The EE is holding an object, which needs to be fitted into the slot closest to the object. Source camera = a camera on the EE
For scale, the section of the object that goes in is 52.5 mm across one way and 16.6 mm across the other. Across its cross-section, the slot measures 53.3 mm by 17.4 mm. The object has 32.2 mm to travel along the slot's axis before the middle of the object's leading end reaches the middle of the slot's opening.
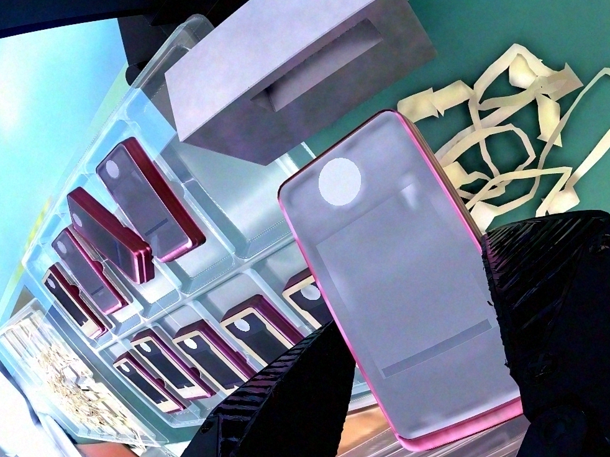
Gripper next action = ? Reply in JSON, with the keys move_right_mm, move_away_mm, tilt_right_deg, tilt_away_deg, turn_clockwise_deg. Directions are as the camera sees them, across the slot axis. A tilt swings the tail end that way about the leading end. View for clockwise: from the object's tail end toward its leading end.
{"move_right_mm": 5.2, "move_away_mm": -4.0, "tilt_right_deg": -4, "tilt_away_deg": 0, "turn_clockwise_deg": 2}

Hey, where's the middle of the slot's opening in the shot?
(316, 68)

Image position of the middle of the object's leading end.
(339, 151)

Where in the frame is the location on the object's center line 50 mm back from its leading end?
(409, 281)

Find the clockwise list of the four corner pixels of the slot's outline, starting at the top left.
(248, 100), (367, 17), (384, 38), (274, 113)

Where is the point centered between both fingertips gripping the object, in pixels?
(417, 284)

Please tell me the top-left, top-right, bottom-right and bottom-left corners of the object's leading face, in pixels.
(275, 186), (386, 103), (403, 116), (300, 190)

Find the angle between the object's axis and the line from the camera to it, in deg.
67°

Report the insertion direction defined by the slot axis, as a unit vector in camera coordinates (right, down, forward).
[-0.38, -0.85, 0.36]

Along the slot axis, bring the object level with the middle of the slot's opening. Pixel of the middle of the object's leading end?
(306, 79)
